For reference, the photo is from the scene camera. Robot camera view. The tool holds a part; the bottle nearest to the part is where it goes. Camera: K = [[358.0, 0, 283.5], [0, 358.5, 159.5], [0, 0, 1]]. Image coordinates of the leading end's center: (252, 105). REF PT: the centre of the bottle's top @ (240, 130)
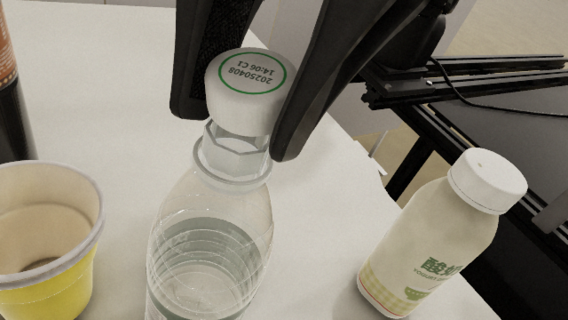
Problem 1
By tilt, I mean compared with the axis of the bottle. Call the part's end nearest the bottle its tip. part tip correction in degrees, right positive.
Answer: -10

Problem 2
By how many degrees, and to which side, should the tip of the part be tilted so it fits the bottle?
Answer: 10° to the left

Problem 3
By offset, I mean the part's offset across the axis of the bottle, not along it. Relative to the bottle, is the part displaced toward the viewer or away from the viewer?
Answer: Away from the viewer

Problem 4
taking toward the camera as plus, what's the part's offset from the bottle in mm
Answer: -3 mm

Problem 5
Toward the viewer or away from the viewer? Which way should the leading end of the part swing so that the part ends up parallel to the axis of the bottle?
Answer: Toward

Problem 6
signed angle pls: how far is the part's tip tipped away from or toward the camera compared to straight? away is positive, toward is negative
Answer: +9°
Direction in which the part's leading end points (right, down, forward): [-0.09, 0.63, 0.77]
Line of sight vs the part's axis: 48 degrees

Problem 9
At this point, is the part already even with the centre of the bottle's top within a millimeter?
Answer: No
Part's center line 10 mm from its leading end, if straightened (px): (258, 80)
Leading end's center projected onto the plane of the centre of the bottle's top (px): (246, 126)
